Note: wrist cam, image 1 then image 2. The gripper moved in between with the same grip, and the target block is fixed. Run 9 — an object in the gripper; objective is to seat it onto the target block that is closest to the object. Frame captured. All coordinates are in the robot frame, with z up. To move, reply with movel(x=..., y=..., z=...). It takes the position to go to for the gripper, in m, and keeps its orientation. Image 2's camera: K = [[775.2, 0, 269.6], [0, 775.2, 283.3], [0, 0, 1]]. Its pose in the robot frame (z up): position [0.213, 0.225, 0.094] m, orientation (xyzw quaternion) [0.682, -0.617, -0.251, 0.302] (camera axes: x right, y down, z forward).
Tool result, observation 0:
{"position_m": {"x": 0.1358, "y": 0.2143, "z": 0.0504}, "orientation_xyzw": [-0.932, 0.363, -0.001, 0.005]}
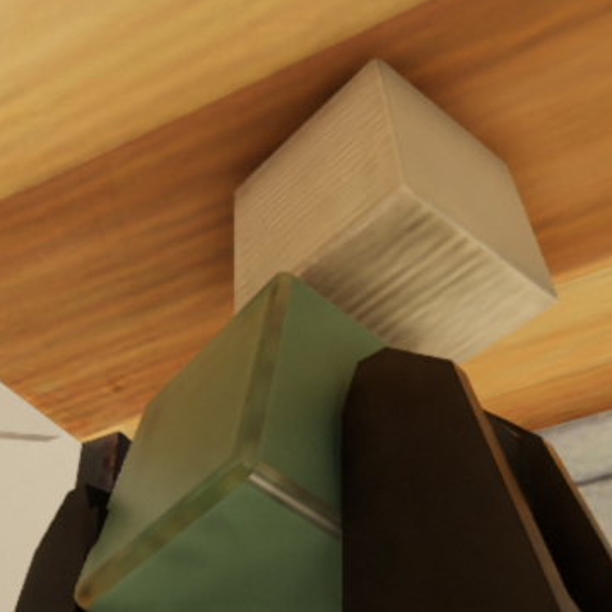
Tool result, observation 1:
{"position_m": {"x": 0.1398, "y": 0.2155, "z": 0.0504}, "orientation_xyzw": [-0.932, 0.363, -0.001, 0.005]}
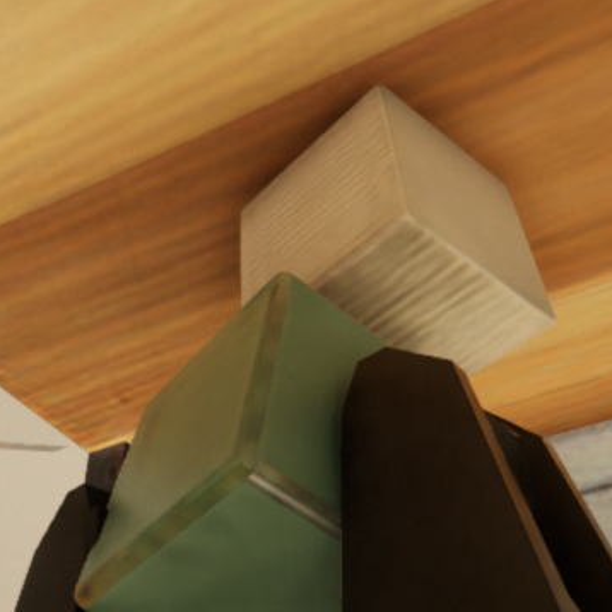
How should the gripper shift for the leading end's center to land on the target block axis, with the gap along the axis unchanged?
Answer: movel(x=0.1417, y=0.2030, z=0.0504)
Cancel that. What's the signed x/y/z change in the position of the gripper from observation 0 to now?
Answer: {"x": 0.0040, "y": 0.0012, "z": 0.0000}
